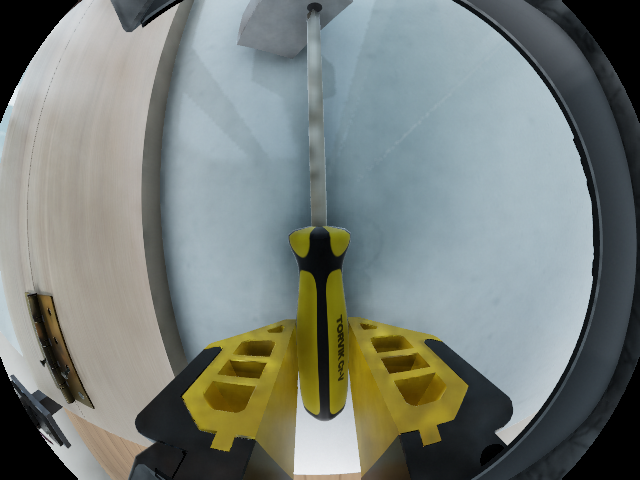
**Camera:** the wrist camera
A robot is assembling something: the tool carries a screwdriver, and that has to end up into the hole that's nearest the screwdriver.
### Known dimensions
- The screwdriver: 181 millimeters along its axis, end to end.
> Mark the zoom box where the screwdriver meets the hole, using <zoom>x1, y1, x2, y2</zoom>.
<zoom>270, 0, 370, 100</zoom>
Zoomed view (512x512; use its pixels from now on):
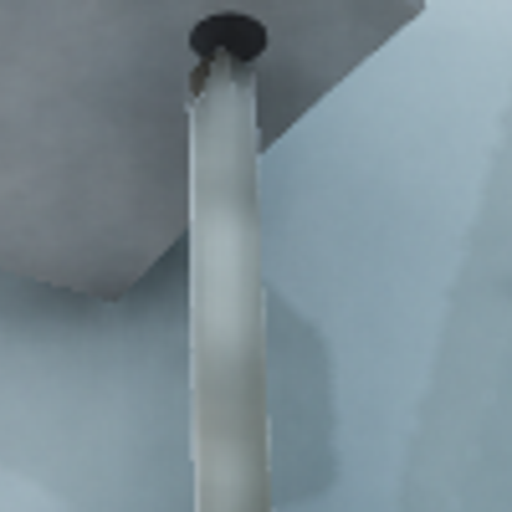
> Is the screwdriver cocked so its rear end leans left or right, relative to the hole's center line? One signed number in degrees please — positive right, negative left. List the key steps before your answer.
Leading end at (220, 53)
30 mm back along its center line: (226, 319)
If it were straight, that would be at (225, 292)
The difference has a component of 0.1 px right
At about 14.34 px/mm, that's 0.1 / 14.34 = 0.0 mm
Its rear end leans asin(0.0 / 30) = 0° that way
Answer: 0
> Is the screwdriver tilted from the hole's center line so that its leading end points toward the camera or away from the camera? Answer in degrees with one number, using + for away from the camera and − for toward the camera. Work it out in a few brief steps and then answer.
If it were straight, the screwdriver would be seen about 37° from end-on
It's seen about 43° from end-on
Its rear end leans 43 - 37 = 6° away from the camera, so its leading end points toward the camera
Answer: -6
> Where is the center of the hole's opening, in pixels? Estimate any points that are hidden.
(228, 39)
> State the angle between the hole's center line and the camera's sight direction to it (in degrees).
36°
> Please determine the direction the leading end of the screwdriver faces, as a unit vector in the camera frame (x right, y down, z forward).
[-0.03, -0.99, -0.16]
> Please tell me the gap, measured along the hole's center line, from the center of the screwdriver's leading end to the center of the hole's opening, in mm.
2.0 mm
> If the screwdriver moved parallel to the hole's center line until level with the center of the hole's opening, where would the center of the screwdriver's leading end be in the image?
(220, 40)
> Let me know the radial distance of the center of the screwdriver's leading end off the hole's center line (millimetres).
0.7 mm
